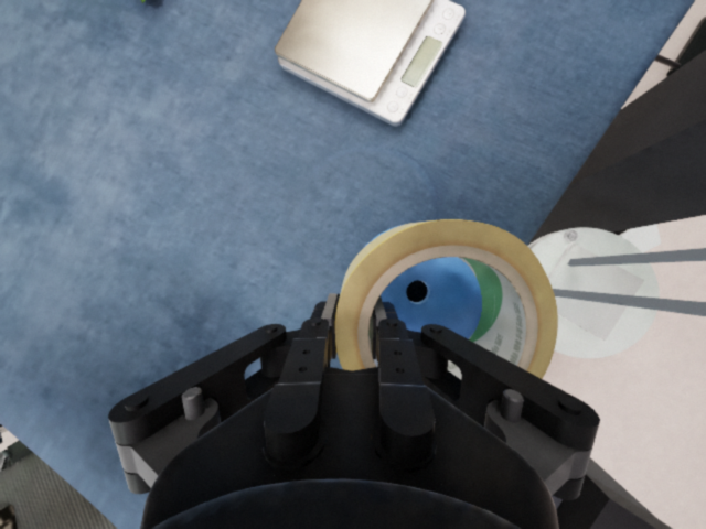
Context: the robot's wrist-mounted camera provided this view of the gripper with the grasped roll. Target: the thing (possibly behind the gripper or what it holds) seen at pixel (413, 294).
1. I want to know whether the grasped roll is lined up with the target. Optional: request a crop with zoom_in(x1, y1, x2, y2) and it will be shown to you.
zoom_in(300, 190, 540, 430)
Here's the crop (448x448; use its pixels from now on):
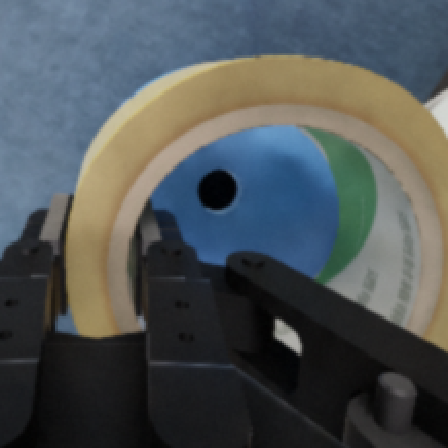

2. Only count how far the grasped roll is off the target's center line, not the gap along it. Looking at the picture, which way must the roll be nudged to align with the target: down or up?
Up

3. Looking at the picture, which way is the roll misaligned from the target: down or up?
Down

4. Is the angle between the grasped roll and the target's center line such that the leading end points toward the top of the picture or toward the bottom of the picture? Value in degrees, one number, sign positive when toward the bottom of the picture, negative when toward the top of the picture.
-10.8

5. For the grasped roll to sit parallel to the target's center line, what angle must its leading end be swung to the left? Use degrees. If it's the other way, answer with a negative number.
-6.6

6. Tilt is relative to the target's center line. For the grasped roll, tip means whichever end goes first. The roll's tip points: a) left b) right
a

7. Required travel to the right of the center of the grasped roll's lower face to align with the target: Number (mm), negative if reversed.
-3

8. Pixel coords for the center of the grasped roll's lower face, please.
(227, 213)

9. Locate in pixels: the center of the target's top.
(210, 196)

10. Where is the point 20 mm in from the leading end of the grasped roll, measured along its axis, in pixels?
(243, 232)

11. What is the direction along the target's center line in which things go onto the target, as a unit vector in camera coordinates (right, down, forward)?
[0.14, 0.04, 0.99]

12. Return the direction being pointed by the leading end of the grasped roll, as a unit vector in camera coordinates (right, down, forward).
[0.02, -0.15, 0.99]

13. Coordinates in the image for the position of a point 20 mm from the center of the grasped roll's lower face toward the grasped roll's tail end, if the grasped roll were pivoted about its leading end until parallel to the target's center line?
(235, 220)

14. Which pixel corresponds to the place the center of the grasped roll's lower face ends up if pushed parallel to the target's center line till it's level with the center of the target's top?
(219, 206)
